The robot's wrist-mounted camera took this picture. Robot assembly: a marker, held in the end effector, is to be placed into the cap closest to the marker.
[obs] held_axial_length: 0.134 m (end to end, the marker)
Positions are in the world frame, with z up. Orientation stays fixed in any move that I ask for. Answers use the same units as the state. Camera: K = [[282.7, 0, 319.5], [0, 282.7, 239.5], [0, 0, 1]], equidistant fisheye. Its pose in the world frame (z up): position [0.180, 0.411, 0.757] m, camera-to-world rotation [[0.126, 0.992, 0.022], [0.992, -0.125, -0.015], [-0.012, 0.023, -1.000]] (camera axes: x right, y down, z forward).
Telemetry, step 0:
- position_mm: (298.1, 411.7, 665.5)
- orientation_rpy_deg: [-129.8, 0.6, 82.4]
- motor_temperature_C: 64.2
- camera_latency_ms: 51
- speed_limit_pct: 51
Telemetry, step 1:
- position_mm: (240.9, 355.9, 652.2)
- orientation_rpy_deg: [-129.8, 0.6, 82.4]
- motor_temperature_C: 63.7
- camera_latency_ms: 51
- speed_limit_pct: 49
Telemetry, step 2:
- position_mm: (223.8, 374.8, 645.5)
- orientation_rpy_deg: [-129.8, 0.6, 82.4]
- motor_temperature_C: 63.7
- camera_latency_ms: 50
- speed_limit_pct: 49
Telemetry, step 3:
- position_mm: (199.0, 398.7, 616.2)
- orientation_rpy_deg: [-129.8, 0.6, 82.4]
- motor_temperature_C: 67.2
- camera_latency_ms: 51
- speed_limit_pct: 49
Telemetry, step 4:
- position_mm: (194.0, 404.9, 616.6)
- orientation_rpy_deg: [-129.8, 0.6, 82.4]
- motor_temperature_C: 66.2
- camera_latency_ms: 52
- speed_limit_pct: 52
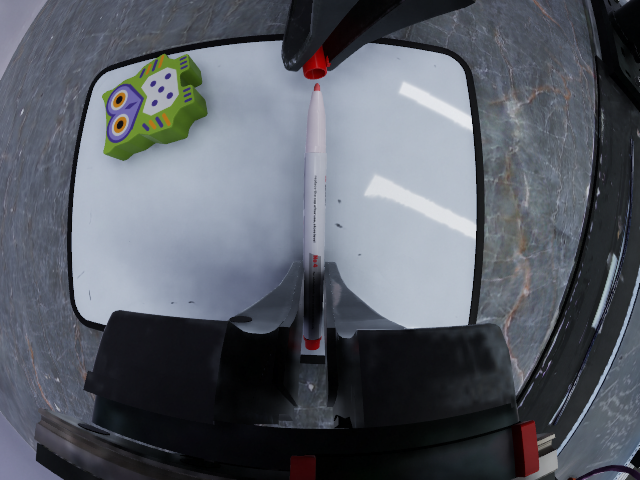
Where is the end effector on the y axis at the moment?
404.9 mm
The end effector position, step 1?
(240.9, 355.9, 652.2)
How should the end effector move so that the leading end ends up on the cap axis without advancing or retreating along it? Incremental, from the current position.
(0.0, -0.2, 2.8)
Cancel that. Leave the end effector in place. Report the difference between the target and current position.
(0.0, 0.0, 0.0)
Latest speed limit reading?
52%
